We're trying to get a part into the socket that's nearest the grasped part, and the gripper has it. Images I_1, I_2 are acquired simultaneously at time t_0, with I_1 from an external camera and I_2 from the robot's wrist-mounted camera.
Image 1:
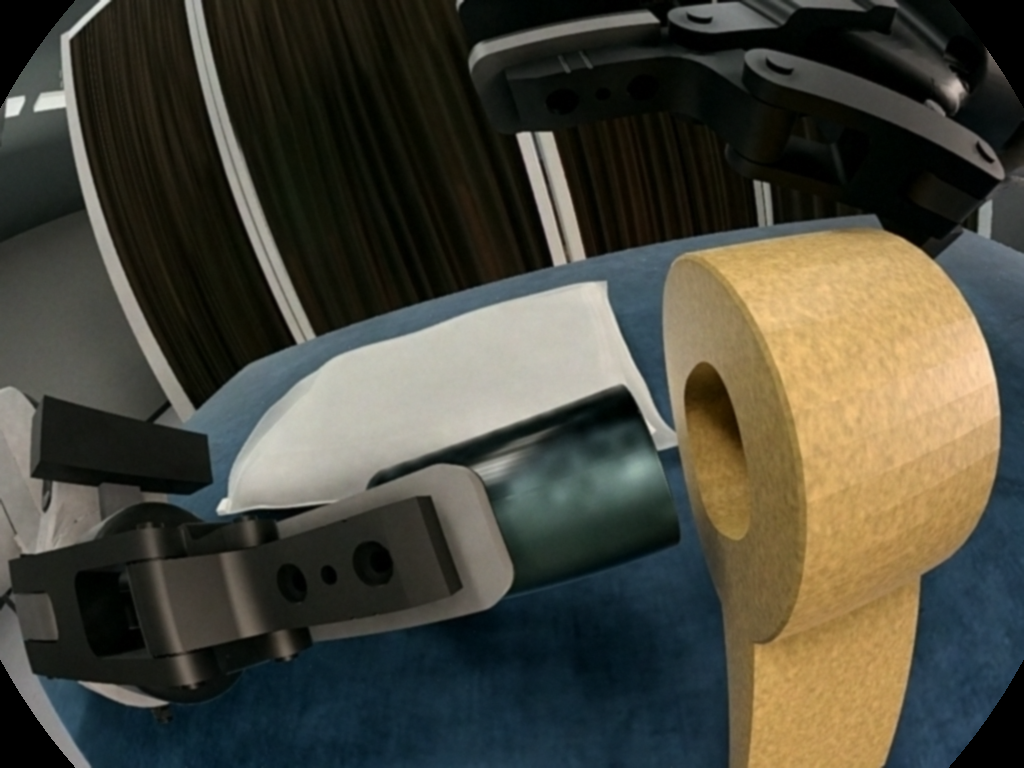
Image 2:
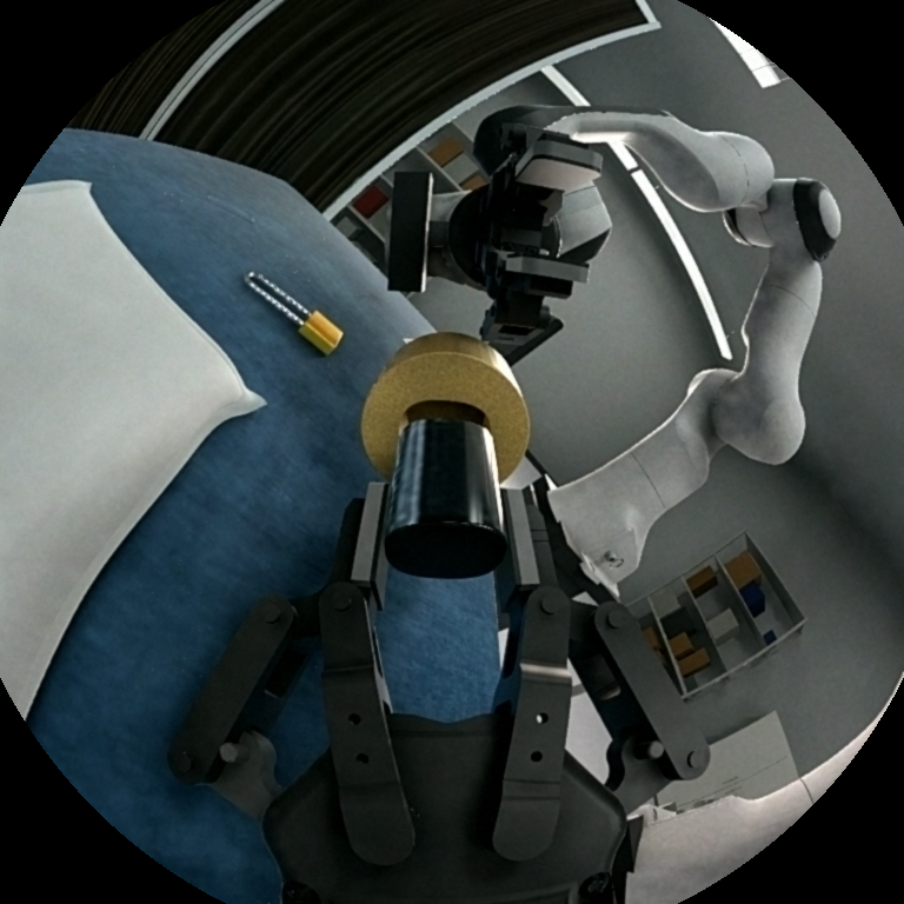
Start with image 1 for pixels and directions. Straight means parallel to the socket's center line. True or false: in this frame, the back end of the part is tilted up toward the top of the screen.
False
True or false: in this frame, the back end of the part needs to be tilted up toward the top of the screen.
True
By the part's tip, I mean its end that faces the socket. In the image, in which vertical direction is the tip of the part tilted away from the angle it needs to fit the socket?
Up
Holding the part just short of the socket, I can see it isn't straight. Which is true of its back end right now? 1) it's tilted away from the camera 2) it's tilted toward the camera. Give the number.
2
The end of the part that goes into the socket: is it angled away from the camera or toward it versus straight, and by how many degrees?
Away from the camera, 2°
